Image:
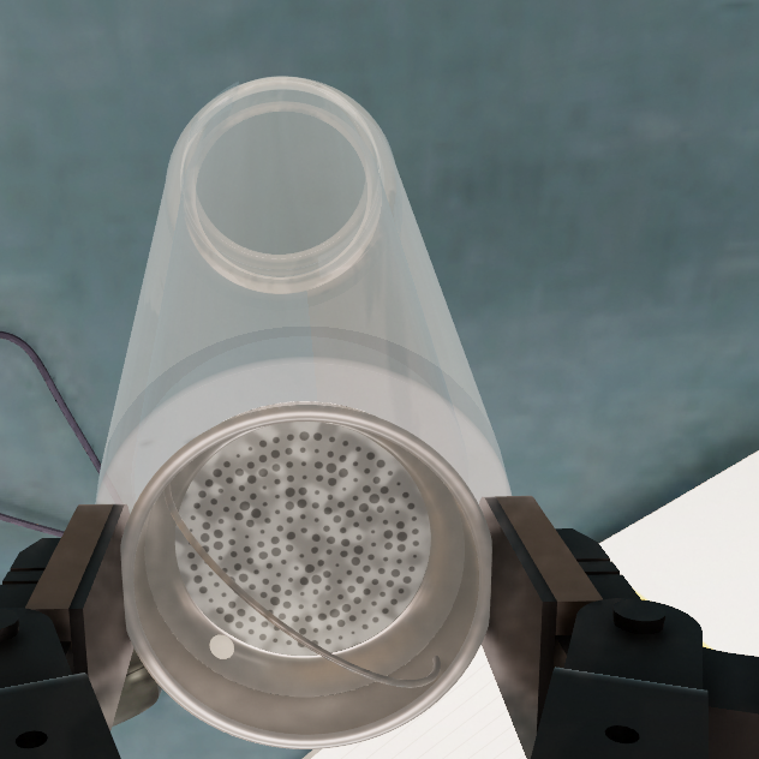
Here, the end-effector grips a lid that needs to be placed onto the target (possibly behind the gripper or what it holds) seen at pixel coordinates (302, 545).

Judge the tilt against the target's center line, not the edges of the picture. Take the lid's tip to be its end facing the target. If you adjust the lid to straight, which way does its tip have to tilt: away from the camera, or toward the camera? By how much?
Toward the camera, 13 degrees
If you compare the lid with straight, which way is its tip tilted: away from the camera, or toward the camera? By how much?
Away from the camera, 13 degrees
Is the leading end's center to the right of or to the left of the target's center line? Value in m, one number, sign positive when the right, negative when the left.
0.000
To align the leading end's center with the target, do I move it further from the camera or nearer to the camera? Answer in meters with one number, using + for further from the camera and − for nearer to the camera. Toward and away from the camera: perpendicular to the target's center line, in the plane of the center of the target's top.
0.006
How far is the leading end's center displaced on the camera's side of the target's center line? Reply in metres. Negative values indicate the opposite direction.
0.006
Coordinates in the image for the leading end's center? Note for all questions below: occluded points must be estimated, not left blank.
(302, 541)
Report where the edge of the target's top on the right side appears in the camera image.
(517, 534)
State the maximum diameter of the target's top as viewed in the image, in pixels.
422 px
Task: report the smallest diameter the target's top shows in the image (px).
342 px
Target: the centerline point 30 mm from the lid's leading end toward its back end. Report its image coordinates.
(308, 642)
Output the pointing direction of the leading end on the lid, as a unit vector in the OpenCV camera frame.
[0.04, -0.30, 0.95]
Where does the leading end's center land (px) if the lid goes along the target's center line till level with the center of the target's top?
(300, 515)
